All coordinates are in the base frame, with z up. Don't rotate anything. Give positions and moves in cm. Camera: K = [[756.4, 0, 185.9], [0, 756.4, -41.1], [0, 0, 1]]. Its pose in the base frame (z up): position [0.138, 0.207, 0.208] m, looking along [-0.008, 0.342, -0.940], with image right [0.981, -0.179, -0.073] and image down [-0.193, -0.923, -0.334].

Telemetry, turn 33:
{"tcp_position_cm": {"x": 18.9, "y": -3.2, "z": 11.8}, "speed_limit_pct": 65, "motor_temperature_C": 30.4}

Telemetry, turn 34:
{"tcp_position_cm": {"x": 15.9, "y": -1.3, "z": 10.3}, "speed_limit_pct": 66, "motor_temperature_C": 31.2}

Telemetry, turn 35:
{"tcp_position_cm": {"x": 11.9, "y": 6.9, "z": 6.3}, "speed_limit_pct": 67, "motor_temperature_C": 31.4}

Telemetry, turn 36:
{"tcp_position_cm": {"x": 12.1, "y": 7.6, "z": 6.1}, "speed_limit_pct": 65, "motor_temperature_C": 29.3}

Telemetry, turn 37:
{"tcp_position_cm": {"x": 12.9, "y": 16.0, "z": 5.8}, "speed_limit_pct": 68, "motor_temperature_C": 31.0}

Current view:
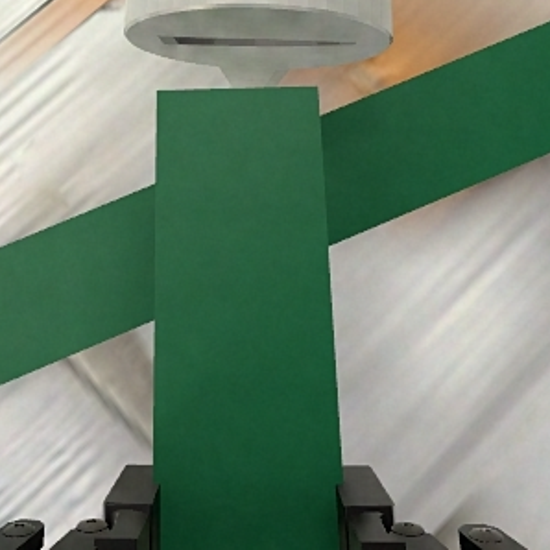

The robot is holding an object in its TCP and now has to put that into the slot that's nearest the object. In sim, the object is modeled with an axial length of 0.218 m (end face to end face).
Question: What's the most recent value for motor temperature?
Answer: 31.0 C

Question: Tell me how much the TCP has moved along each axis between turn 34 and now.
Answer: {"x": -3.0, "y": 17.3, "z": -4.5}
